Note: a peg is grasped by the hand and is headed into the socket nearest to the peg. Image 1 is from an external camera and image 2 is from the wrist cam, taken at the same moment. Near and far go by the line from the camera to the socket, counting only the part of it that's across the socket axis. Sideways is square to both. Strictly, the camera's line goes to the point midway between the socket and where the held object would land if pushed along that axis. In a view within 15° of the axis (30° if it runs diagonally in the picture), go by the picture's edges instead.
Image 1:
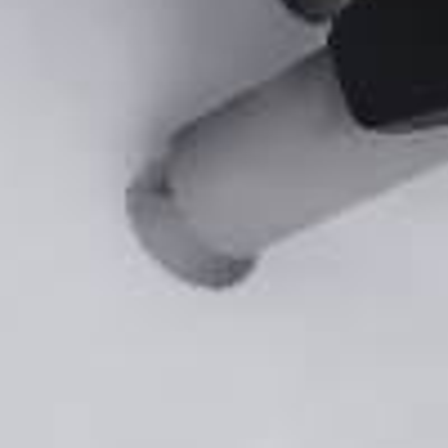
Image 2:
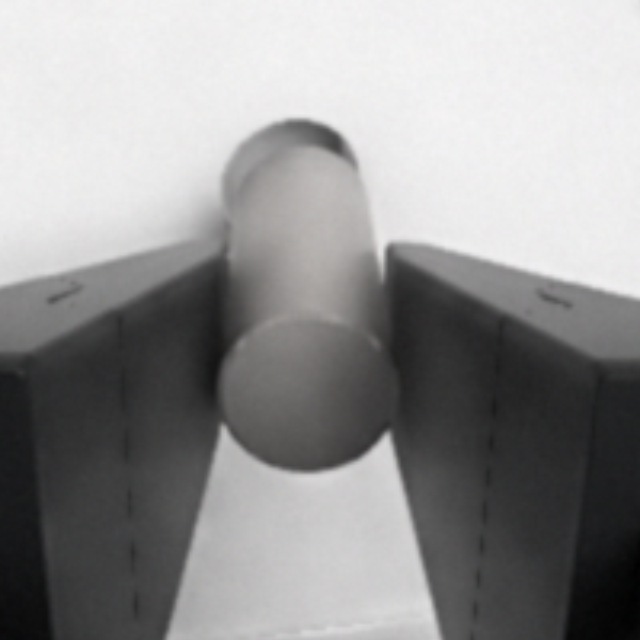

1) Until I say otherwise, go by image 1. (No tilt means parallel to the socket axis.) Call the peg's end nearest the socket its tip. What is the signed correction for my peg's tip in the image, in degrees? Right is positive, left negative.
16°

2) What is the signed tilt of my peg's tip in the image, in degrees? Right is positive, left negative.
-16°
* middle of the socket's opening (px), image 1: (195, 221)
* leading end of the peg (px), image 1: (215, 191)
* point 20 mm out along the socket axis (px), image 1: (290, 118)
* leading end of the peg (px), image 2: (302, 209)
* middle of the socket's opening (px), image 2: (290, 184)
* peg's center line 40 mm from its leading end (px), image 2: (306, 353)
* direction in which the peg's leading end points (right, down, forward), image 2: [0.01, -0.37, 0.93]
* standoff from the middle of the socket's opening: 5.4 mm
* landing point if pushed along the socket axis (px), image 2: (291, 188)
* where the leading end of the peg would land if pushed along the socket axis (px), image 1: (192, 216)
